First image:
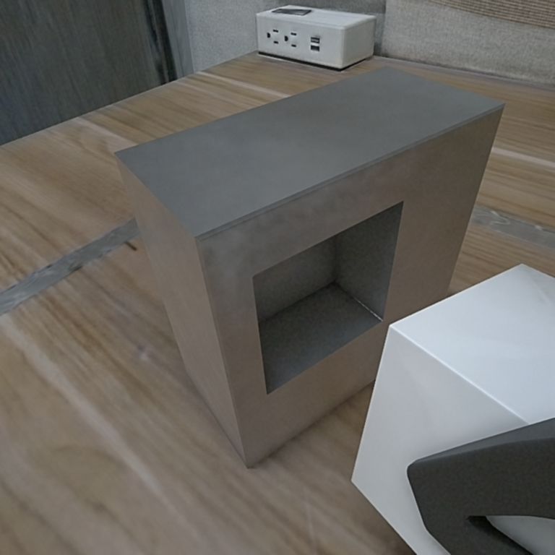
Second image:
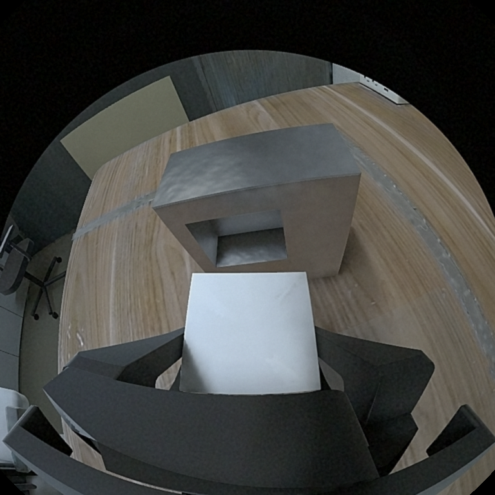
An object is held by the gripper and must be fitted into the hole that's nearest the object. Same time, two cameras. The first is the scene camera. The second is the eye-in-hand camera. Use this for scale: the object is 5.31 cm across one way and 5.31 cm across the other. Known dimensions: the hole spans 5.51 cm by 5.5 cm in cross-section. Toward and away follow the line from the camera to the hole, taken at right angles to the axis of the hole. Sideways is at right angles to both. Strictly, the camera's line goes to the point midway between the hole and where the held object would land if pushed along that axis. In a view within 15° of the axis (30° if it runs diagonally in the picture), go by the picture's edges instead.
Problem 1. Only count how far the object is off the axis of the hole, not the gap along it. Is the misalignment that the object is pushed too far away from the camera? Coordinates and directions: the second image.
No
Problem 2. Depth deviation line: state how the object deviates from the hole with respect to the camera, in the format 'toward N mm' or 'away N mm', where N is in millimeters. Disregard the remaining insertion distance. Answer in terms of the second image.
toward 2.3 mm
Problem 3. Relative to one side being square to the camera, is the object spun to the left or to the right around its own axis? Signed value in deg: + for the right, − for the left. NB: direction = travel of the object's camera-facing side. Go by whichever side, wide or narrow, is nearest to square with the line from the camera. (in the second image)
0
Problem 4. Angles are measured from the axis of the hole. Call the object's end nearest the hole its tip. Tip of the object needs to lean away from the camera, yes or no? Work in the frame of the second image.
No
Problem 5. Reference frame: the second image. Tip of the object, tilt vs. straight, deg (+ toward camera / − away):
-6°
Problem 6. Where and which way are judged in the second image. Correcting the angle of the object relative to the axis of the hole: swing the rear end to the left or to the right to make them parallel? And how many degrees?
right, 1 degree
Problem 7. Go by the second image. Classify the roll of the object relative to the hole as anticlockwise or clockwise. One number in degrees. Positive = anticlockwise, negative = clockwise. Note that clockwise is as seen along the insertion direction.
-12
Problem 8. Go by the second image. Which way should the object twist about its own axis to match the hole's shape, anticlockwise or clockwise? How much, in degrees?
anticlockwise, 12 degrees
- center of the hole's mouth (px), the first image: x=331, y=303
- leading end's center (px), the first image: x=435, y=371
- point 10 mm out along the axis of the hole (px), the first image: x=352, y=321
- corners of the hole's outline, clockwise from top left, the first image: x=252, y=276, x=404, y=200, x=383, y=320, x=266, y=395
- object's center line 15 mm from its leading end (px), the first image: x=486, y=408
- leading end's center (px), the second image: x=249, y=297
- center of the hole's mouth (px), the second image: x=241, y=243
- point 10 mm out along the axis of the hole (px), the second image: x=241, y=256
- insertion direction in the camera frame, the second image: [-0.01, -0.84, 0.54]
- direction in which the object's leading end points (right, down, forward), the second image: [0.00, -0.79, 0.62]
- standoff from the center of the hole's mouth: 37.6 mm
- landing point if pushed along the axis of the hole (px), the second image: x=248, y=241
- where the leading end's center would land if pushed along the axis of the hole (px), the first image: x=342, y=294
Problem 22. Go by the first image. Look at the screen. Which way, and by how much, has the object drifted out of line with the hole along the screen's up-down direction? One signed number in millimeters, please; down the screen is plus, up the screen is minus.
-4.5 mm
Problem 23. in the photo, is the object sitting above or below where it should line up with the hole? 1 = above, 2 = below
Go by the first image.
1
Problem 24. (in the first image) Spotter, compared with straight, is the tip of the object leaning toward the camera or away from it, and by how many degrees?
Away from the camera, 4°
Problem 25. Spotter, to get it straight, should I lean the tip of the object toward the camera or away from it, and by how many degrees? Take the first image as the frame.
Toward the camera, 4°
